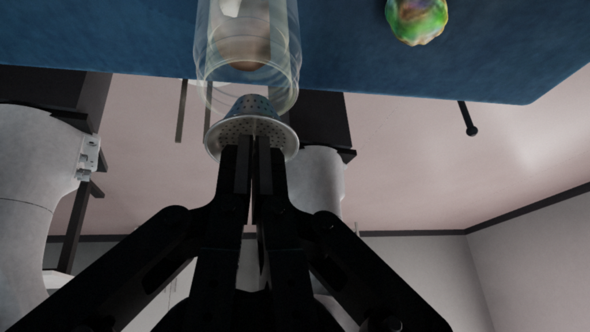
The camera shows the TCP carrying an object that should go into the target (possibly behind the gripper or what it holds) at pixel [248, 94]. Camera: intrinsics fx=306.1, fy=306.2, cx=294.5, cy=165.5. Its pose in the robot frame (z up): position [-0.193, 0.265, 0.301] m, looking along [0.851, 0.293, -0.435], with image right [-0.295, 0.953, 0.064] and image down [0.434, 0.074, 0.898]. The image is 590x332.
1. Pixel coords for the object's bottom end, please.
(253, 107)
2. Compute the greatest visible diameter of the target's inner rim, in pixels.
90 px
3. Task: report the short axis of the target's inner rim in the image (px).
58 px
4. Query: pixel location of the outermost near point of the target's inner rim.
(248, 61)
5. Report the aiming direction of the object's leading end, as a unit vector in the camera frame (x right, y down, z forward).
[-0.06, -0.84, 0.54]
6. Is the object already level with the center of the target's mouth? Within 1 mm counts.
no
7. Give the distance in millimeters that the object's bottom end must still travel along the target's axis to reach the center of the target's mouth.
8.2 mm
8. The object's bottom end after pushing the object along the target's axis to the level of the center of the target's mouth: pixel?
(253, 95)
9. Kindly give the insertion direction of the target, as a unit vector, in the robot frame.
[0.00, 0.00, -1.00]
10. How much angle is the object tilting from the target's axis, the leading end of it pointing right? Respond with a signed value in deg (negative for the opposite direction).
1
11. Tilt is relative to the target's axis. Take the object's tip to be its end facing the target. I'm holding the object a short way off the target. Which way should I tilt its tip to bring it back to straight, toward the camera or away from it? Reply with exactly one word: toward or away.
toward
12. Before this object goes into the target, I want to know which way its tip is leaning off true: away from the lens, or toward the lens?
Away from the lens
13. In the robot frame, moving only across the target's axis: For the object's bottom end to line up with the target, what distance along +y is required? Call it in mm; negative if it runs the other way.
-2.5
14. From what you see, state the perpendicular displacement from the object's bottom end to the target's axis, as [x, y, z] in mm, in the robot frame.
[0.2, -2.5, 0.0]
